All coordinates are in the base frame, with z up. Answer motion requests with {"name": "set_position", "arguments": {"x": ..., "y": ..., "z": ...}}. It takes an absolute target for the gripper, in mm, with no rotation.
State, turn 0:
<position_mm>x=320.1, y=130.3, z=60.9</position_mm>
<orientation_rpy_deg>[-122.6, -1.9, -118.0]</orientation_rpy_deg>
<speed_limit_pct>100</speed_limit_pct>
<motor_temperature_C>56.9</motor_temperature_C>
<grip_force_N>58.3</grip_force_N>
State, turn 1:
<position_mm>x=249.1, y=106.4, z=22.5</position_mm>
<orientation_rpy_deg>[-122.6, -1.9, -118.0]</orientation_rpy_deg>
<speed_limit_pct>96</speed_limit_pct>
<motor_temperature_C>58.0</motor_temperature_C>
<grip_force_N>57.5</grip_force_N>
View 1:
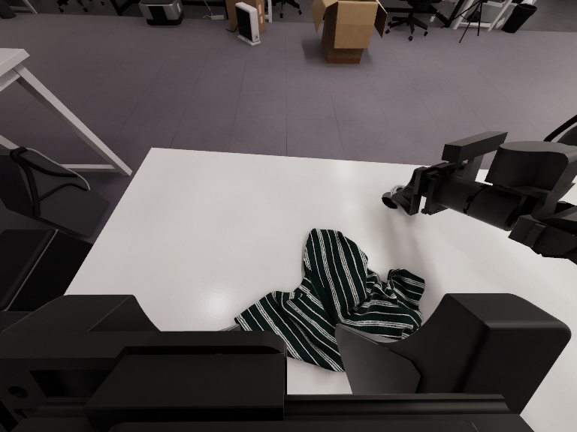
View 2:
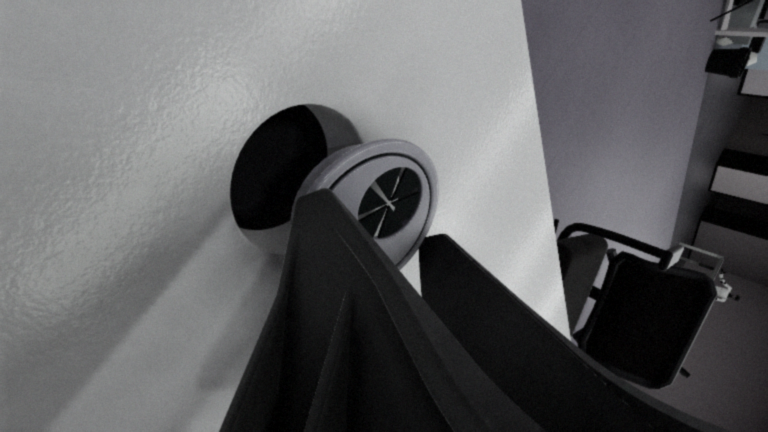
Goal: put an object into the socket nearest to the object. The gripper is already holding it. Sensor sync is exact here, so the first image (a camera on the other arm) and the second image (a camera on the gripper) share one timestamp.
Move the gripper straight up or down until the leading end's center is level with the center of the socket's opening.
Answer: {"name": "set_position", "arguments": {"x": 249.1, "y": 106.4, "z": 17.1}}
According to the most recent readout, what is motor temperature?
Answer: 58.0 C
